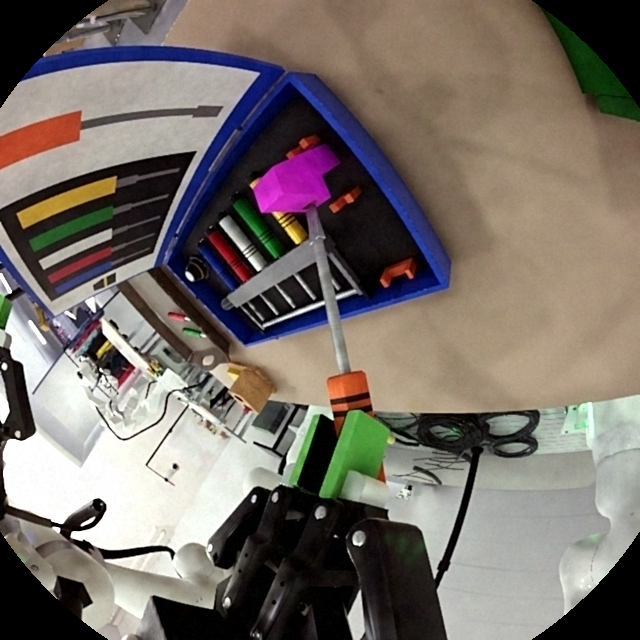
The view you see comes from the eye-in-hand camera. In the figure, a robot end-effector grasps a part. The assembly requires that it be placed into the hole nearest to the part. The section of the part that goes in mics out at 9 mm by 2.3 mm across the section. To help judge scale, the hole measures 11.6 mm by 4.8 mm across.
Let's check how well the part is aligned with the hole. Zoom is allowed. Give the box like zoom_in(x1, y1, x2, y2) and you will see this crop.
zoom_in(270, 170, 370, 270)
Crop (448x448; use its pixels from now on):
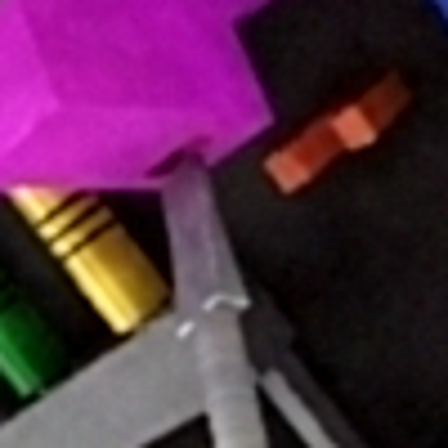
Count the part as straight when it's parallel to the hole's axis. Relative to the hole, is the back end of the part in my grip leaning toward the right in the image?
No
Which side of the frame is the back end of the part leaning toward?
Left
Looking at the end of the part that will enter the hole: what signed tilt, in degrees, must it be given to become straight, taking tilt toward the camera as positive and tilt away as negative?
20°
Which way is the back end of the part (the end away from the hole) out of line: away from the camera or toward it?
Toward it
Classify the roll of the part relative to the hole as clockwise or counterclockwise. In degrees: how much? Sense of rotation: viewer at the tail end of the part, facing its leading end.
Unclear from this view: probably between 5° clockwise and 28° counterclockwise. A closer look or another angle would help.
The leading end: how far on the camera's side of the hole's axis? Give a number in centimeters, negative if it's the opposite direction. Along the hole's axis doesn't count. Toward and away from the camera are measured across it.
0.00
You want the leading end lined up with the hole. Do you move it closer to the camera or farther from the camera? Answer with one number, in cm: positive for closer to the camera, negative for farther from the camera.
0.00
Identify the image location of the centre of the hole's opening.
[179, 157]
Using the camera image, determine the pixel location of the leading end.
[180, 168]
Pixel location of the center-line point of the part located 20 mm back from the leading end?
[205, 282]
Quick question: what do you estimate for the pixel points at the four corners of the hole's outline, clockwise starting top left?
[140, 176], [195, 135], [219, 137], [164, 177]
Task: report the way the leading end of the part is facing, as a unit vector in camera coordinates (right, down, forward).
[-0.18, -0.94, 0.28]
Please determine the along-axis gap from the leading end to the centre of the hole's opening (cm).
0.16
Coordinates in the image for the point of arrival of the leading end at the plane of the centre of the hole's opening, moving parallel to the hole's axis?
[176, 158]
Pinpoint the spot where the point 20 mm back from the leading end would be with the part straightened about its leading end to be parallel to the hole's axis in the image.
[231, 297]
